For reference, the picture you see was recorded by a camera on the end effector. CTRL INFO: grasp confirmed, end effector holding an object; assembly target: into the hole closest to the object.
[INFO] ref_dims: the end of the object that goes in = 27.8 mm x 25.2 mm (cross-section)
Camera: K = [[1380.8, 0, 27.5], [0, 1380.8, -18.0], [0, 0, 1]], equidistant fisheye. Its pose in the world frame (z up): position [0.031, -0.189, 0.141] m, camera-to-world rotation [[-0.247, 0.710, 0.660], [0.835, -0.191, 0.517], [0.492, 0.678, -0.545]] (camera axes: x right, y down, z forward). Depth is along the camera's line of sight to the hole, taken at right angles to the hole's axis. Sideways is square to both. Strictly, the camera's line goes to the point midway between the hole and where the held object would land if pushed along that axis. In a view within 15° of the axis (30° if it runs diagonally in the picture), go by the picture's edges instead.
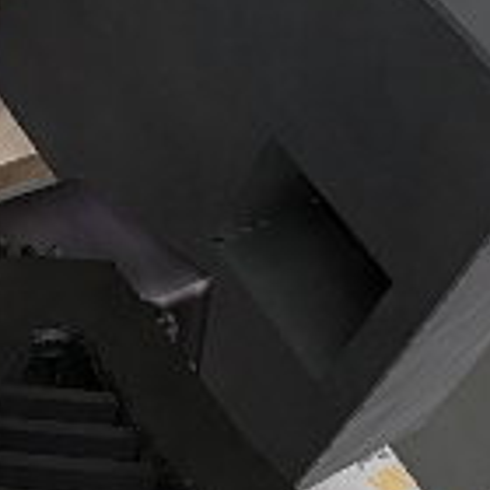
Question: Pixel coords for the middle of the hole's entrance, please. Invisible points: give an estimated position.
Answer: [296, 261]
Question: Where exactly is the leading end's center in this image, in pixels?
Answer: [135, 300]
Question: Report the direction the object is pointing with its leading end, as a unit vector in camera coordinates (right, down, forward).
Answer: [0.82, -0.19, 0.54]
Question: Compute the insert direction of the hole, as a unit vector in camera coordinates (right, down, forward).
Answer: [0.83, -0.19, 0.52]
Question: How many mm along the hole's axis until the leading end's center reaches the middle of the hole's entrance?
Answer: 29.7 mm
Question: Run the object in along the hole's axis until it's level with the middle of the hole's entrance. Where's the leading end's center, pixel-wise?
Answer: [300, 234]
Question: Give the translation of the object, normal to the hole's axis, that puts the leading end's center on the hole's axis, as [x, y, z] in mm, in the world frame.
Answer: [4.4, 0.0, 1.9]
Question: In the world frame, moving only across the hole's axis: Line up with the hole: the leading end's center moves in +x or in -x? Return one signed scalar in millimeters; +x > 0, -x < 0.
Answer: +4.4
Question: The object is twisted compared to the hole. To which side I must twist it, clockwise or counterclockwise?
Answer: Clockwise
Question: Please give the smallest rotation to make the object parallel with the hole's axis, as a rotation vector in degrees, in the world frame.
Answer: [1, 0, 1]
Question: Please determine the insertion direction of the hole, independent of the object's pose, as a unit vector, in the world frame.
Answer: [0.00, 1.00, 0.00]
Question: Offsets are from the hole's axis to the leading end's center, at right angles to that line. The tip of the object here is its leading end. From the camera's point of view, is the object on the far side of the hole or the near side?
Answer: The near side
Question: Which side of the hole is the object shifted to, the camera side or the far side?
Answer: The camera side, 3.3 mm.
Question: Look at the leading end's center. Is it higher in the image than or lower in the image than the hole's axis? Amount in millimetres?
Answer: 3.4 mm higher
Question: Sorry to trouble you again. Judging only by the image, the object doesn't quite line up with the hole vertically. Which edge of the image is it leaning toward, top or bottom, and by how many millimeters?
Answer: Top, 3.4 mm
